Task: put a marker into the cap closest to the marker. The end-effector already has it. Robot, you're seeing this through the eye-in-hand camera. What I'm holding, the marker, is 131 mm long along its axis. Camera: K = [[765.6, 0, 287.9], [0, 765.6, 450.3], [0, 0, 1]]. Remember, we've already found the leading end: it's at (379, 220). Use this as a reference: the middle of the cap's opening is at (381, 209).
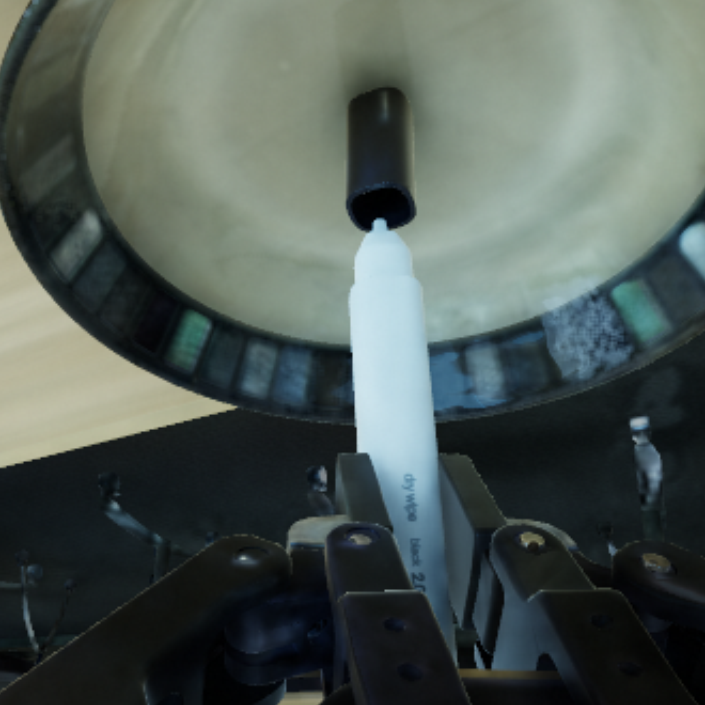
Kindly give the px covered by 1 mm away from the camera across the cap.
2.6
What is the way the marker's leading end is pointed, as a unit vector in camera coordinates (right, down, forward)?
[-0.01, -0.90, 0.43]
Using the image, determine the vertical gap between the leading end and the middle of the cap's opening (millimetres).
2 mm
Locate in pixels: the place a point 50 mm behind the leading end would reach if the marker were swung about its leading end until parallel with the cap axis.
(383, 384)
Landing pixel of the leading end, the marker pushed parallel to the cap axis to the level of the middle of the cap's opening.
(379, 214)
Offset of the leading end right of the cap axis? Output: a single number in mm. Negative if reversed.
-1
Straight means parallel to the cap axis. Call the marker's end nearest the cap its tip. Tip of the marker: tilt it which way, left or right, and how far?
2° to the right
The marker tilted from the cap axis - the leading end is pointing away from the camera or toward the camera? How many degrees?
Away, 1 deg
